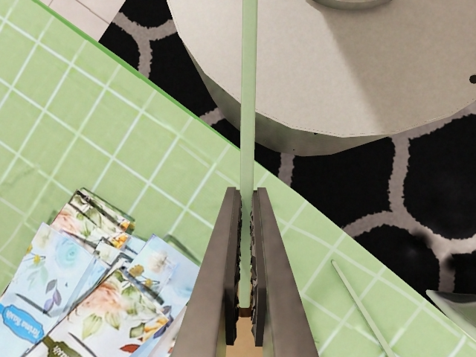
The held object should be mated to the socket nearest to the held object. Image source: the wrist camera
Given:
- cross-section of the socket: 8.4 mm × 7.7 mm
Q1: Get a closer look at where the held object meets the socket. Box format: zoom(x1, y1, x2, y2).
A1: zoom(200, 240, 300, 340)
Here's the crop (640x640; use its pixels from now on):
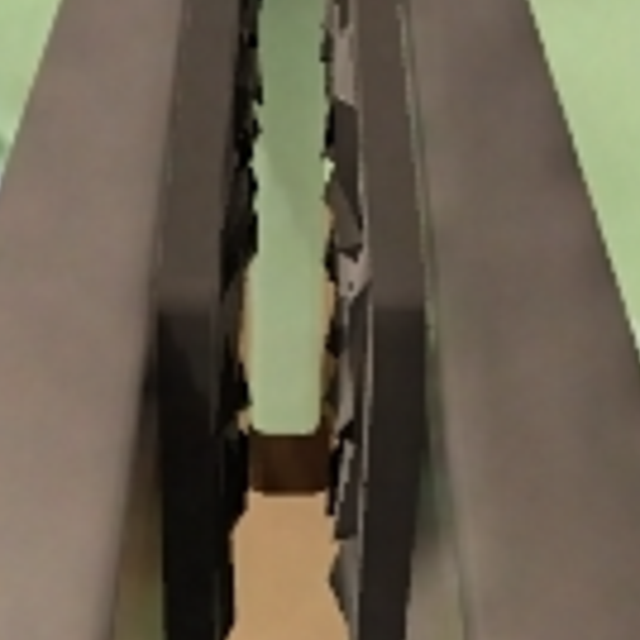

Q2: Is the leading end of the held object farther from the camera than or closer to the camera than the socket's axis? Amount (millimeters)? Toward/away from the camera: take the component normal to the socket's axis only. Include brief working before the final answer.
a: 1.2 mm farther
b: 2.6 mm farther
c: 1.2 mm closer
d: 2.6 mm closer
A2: Leading end at [284, 408], socket at [289, 452]
Gap along the axis ≈ 2.7 mm
Pushed straight in, it lands at [286, 424]
Its miss has a component of 28.1 px farther from the camera
Scale that way ≈ 10.66 px/mm
Offset = 28.1 / 10.66 = 2.6 mm
Answer: b

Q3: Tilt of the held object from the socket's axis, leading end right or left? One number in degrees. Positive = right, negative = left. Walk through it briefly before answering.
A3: Leading end at [284, 408]
30 mm back along its center line: [288, 195]
If it were straight, that would be at [257, 207]
The difference has a component of 33.1 px right
At about 11.61 px/mm, that's 33.1 / 11.61 = 2.9 mm
Its back end leans asin(2.9 / 30) = 6° that way, so its leading end points left
Answer: -6
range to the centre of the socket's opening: 15.1 cm
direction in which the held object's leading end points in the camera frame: [0.00, 0.89, 0.45]
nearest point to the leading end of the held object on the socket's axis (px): [287, 436]
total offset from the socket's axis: 2.6 mm
